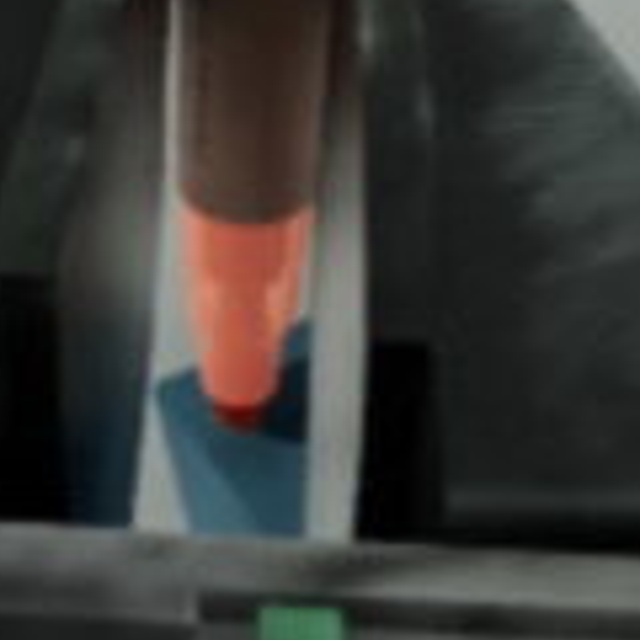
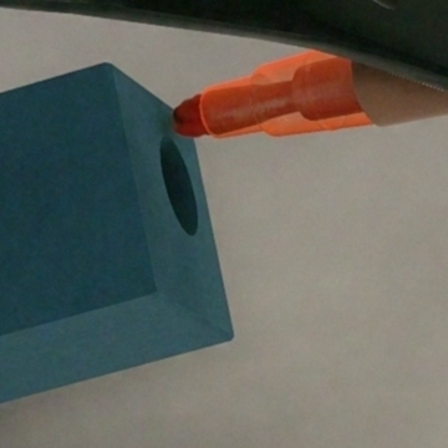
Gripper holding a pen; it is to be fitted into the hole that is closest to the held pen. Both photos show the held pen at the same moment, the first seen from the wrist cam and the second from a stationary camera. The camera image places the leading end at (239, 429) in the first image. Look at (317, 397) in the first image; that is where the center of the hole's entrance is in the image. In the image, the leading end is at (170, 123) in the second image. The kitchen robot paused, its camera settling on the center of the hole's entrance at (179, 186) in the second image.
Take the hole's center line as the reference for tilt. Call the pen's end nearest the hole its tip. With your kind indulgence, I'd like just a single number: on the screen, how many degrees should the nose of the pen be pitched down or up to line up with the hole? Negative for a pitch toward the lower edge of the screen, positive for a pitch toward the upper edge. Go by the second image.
-4°
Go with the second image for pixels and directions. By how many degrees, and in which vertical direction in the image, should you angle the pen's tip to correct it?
4° down
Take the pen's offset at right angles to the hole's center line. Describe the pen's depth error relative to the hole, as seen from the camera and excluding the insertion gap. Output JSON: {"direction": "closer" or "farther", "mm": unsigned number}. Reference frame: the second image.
{"direction": "farther", "mm": 1.5}
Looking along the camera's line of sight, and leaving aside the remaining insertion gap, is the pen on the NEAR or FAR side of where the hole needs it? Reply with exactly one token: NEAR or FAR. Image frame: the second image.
FAR
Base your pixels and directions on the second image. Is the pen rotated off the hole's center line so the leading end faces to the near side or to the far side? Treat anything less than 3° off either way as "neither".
Far side
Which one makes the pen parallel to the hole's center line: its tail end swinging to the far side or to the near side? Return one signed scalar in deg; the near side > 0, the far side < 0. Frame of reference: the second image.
-15
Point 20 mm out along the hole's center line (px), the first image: (271, 193)
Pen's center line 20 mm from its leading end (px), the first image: (246, 245)
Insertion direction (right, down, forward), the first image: [0.17, 0.87, 0.47]
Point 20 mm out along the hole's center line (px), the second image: (343, 139)
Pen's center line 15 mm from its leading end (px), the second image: (283, 99)
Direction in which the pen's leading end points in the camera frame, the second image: [-0.87, 0.15, 0.47]
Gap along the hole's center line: 0.6 mm
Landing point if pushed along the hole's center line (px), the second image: (164, 124)
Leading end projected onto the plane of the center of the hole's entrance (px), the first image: (241, 436)
